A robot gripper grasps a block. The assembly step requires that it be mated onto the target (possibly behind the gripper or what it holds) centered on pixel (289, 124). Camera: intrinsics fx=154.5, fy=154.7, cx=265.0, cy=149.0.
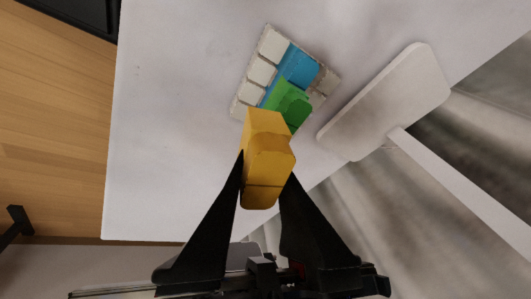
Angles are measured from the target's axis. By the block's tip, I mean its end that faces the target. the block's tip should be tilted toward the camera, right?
yes
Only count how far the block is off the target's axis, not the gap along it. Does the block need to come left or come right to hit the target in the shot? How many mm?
Right, 36.7 mm
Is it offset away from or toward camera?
Toward
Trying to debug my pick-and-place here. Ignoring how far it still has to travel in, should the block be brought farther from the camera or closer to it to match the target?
Farther
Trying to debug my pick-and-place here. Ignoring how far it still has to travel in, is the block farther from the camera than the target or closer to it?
Closer
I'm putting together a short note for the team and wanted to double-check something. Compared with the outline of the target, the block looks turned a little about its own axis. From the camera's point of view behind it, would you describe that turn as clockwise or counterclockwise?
Counterclockwise
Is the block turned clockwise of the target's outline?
No.
